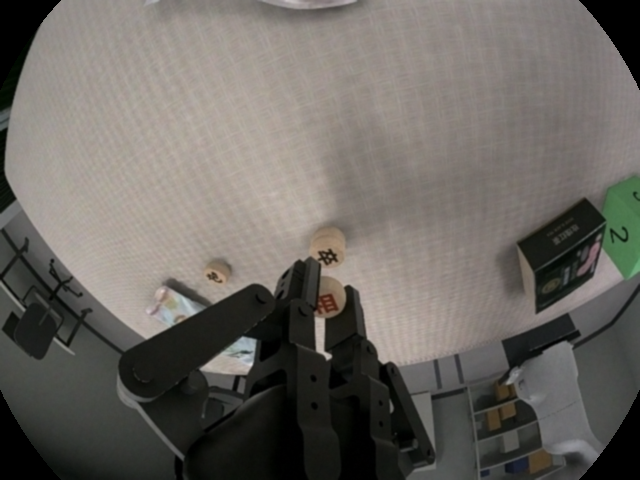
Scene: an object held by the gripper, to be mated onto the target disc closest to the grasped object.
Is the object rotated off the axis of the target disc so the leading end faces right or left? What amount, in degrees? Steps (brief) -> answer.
Leading end at (323, 291)
10 mm back along its center line: (322, 303)
If it were straight, that would be at (322, 305)
The difference has a component of 0.3 px right
At about 1.89 px/mm, that's 0.3 / 1.89 = 0.2 mm
Its rear end leans asin(0.2 / 10) = 1° that way, so its leading end points left
Answer: left, 1°
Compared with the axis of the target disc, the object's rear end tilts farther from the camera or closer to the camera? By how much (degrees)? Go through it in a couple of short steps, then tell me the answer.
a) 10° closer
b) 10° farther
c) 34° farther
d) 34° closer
If it were straight, the object would be seen about 52° from end-on
It's seen about 42° from end-on
Its rear end leans 52 - 42 = 10° closer to the camera, so its leading end points farther from the camera
Answer: a
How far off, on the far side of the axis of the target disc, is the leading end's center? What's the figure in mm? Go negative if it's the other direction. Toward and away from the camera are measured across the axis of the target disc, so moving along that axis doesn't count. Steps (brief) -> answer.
Leading end at (323, 291), target disc at (327, 257)
Gap along the axis ≈ 31.6 mm
Pushed straight on, it lands at (326, 252)
Its miss has a component of 4.8 px closer to the camera
Scale that way ≈ 1.1 px/mm
Offset = 4.8 / 1.1 = 4.4 mm
Answer: -4.4
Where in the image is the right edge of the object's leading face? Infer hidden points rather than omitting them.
(344, 292)
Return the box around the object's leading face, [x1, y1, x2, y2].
[302, 274, 344, 305]
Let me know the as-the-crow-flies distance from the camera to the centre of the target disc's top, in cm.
16.1 cm
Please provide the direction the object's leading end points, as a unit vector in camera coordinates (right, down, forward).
[0.05, -0.49, 0.87]
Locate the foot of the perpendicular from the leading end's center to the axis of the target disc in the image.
(324, 295)
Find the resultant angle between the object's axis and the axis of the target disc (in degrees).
11°
